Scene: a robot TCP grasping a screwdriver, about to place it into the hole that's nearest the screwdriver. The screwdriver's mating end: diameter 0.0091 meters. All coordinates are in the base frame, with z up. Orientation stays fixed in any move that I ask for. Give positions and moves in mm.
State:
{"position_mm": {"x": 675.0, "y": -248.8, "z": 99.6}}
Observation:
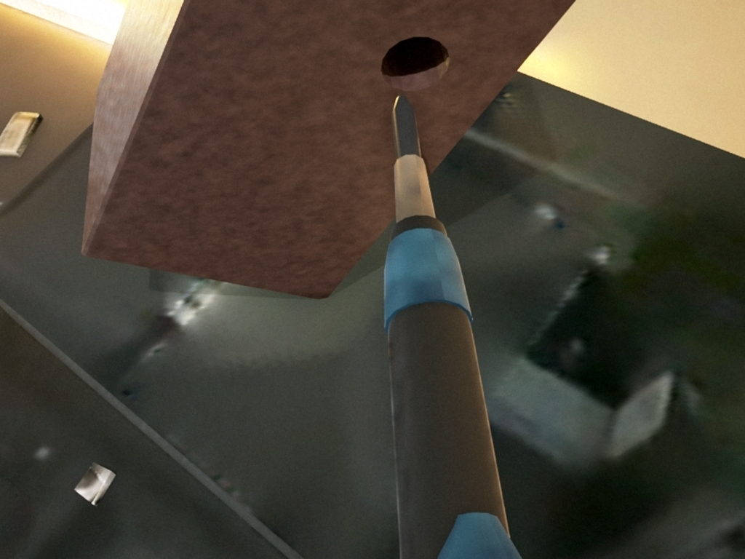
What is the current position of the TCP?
{"x": 675.0, "y": -248.8, "z": 99.6}
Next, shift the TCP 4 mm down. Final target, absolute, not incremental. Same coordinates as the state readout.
{"x": 675.0, "y": -248.8, "z": 95.6}
